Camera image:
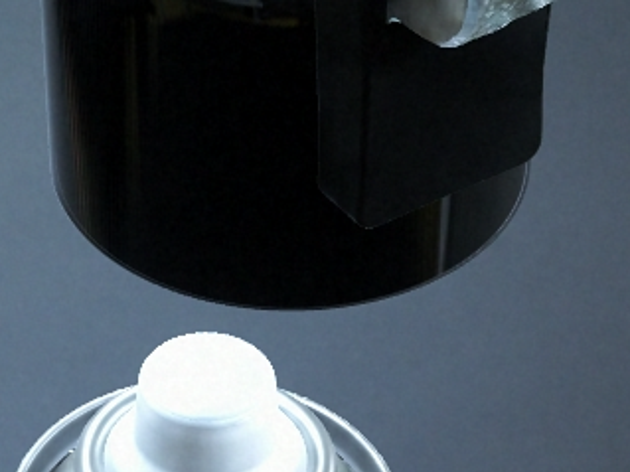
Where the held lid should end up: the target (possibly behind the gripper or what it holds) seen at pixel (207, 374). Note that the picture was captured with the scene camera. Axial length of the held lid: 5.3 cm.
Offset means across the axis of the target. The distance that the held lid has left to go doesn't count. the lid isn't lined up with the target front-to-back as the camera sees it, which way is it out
forward, toward the camera
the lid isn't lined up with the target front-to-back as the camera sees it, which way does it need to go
back, away from the camera
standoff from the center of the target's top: 34.4 mm
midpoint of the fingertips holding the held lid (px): x=274, y=61
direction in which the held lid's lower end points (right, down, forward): [0.02, 0.70, 0.72]
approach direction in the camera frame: [0.00, 0.71, 0.70]
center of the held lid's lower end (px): x=289, y=151
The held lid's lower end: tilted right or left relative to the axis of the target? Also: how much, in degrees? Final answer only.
right, 1.5 degrees
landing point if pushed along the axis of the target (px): x=278, y=381
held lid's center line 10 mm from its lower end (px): x=290, y=77
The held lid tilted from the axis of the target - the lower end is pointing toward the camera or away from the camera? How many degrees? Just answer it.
away, 1.3 degrees
